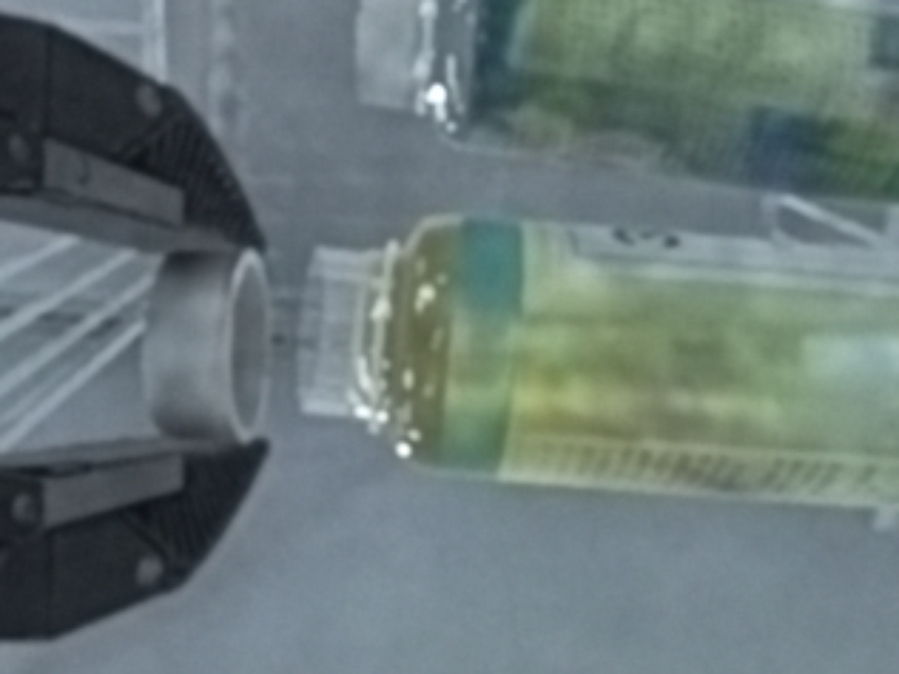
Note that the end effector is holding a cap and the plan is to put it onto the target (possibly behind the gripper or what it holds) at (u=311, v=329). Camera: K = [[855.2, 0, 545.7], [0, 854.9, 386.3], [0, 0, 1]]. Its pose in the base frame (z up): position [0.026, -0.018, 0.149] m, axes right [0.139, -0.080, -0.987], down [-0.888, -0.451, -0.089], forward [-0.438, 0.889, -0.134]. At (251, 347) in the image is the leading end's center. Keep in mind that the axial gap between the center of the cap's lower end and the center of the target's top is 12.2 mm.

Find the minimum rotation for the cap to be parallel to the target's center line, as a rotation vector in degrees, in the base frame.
[-1, 3, 0]
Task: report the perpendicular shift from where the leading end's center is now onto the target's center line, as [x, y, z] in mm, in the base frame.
[5.3, -0.3, 0.0]
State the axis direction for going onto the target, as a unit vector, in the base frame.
[0.00, 0.00, -1.00]
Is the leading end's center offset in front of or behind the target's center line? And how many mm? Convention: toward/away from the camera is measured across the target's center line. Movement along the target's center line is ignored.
Can't tell exactly from this view: somewhere between 5 mm in front and 13 mm behind. I'd look again from closer, or from another side.
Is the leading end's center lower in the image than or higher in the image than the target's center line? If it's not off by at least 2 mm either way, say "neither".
Lower
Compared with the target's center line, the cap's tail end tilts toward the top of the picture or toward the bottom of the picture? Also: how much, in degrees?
Down, 3°
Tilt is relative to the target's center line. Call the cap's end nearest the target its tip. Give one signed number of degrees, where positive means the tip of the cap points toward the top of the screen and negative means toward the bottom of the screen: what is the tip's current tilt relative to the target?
3
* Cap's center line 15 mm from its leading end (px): (175, 344)
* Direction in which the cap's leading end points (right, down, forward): [0.99, 0.03, 0.13]
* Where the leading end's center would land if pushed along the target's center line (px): (311, 352)
